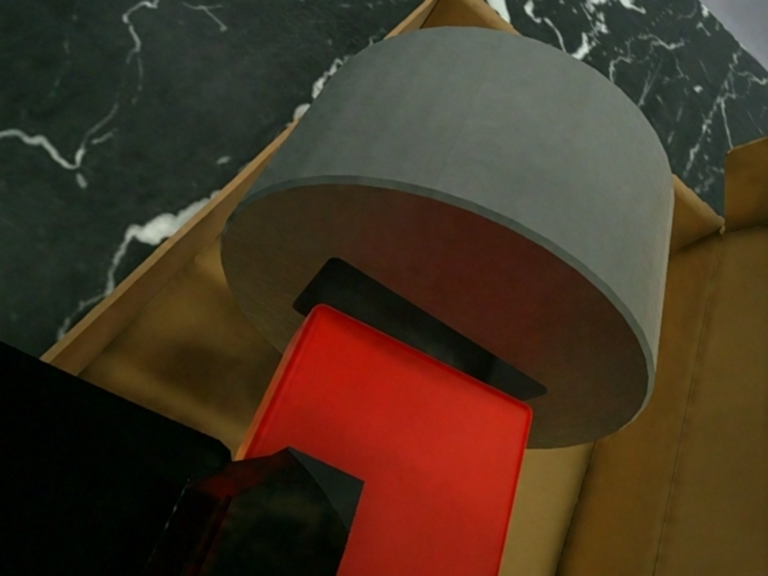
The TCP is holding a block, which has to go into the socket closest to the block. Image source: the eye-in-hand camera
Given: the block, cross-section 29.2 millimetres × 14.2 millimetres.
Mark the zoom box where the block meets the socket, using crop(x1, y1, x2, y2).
crop(230, 106, 700, 576)
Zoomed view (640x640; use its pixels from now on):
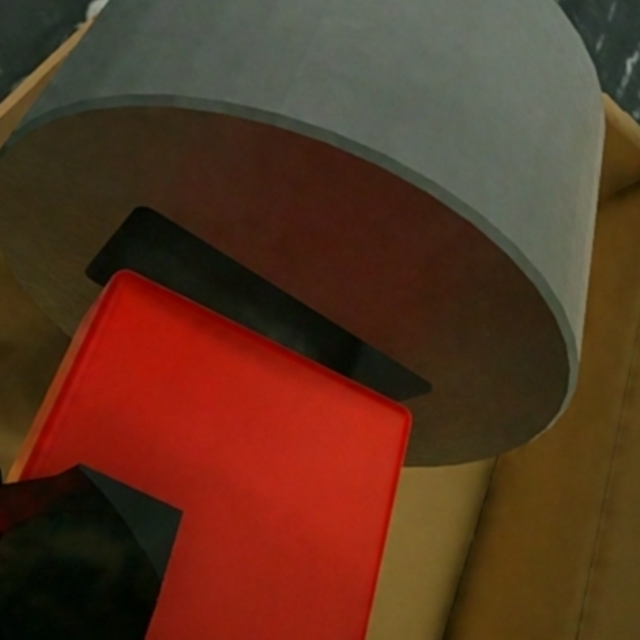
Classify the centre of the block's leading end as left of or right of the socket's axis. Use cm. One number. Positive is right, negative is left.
0.04
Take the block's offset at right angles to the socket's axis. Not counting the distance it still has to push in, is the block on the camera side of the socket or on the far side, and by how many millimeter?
On the camera side, 2.7 mm.
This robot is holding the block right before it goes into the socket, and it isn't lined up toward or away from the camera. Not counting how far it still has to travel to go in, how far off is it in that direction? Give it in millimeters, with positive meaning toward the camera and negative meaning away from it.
+2.7 mm
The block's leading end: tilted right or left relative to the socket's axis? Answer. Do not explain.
left
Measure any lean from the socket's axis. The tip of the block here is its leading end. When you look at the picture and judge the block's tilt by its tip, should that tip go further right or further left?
The tip should go further right.
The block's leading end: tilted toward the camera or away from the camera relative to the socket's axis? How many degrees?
4 degrees toward
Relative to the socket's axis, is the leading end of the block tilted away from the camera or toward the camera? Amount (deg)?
4 degrees toward
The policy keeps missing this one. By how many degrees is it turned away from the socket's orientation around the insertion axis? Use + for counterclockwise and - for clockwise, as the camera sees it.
4°
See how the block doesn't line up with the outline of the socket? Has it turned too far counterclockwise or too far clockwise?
counterclockwise
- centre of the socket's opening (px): [250, 328]
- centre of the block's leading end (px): [243, 357]
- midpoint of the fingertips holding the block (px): [183, 561]
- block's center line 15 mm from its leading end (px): [188, 517]
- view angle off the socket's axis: 62 degrees
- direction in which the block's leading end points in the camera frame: [0.33, -0.81, 0.48]
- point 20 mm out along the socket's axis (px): [172, 523]
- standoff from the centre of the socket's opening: 0.45 cm
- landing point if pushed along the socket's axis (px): [259, 317]
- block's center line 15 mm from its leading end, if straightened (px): [182, 512]
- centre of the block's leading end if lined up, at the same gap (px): [234, 367]
